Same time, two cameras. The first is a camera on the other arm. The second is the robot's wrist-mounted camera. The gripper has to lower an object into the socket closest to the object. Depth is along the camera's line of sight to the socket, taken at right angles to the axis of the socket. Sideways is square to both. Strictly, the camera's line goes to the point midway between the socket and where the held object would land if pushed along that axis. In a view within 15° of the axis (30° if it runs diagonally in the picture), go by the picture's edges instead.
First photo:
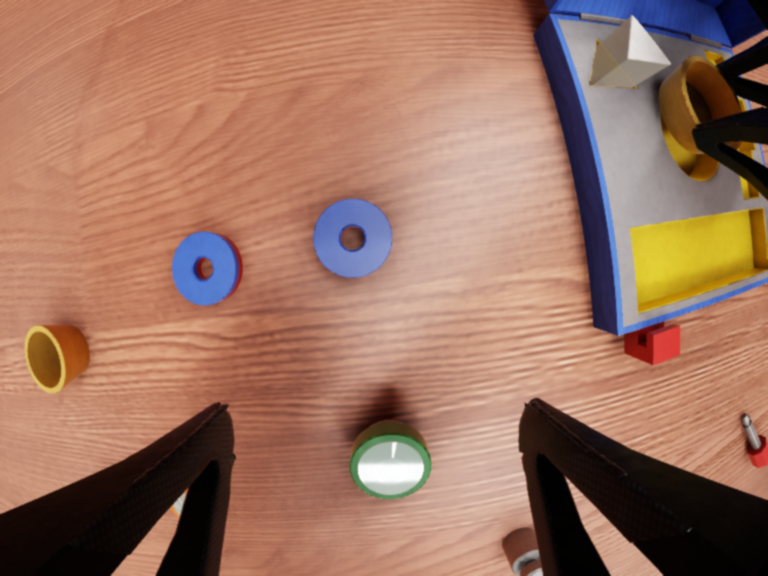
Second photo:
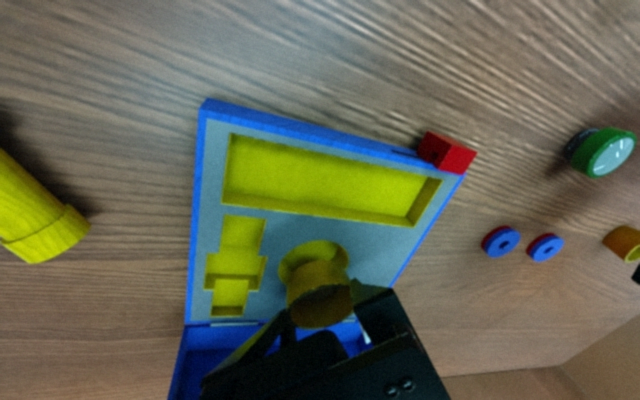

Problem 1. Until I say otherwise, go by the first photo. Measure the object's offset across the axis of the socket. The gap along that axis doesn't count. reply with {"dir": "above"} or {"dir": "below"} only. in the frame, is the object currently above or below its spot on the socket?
{"dir": "above"}

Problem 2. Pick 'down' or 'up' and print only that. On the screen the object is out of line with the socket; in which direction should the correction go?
down

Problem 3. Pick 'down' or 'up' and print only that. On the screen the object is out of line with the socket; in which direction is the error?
up

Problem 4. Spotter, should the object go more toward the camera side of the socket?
No

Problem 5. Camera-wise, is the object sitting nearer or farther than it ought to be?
nearer
